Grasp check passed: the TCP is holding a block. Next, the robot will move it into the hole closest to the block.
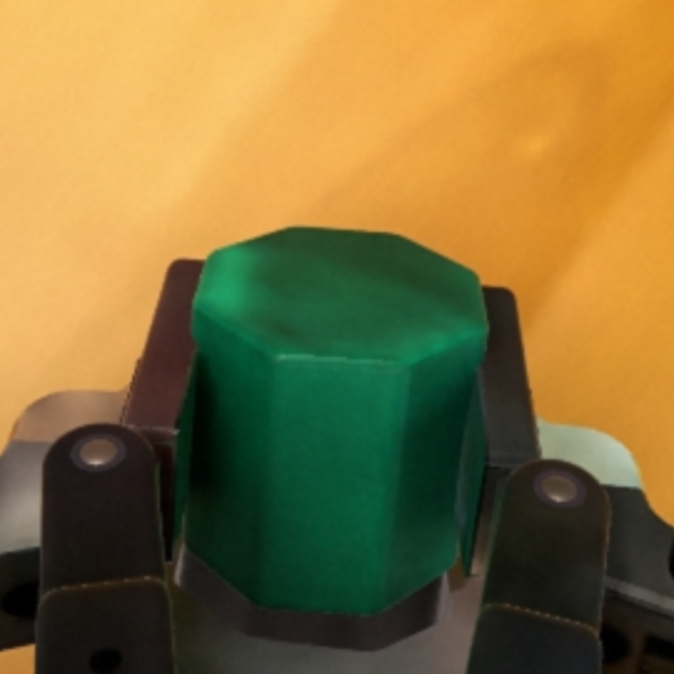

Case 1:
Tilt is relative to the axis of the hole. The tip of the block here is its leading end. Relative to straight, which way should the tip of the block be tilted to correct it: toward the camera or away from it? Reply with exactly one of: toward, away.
toward

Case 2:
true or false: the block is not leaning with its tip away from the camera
false

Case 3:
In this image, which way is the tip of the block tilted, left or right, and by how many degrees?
Right, 3 degrees
